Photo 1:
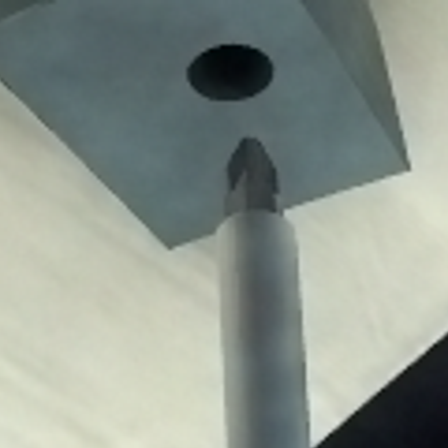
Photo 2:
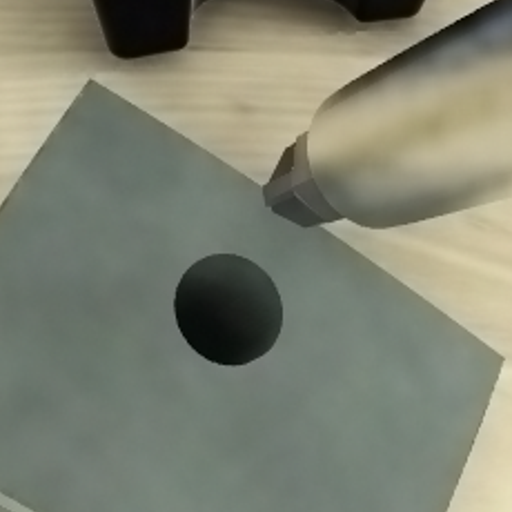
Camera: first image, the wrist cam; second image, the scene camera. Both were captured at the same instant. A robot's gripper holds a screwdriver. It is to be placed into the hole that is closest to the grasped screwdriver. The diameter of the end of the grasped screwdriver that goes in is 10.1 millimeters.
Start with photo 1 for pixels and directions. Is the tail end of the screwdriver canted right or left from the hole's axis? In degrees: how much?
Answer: Left, 4°
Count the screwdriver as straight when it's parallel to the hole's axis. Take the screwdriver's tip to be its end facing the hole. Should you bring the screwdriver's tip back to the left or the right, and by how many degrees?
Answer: The left, 4°
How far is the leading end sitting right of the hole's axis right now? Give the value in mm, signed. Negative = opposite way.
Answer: 1.0
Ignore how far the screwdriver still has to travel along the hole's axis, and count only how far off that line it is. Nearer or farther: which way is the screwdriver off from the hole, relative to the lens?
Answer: Nearer
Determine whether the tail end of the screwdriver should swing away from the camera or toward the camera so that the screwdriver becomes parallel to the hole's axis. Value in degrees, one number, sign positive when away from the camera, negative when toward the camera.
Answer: -8
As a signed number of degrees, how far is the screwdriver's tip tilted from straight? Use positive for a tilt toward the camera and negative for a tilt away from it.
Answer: +8°
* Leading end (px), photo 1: (249, 141)
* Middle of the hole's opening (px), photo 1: (230, 73)
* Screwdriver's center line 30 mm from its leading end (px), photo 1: (262, 337)
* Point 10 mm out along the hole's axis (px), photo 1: (238, 121)
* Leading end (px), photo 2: (275, 198)
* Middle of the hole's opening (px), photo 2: (229, 308)
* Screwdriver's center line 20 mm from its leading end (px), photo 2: (419, 137)
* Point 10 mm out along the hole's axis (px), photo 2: (267, 284)
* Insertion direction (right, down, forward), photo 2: [-0.29, 0.14, 0.95]
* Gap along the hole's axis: 19.0 mm
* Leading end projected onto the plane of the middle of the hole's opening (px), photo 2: (202, 262)
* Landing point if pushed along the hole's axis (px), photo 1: (233, 46)
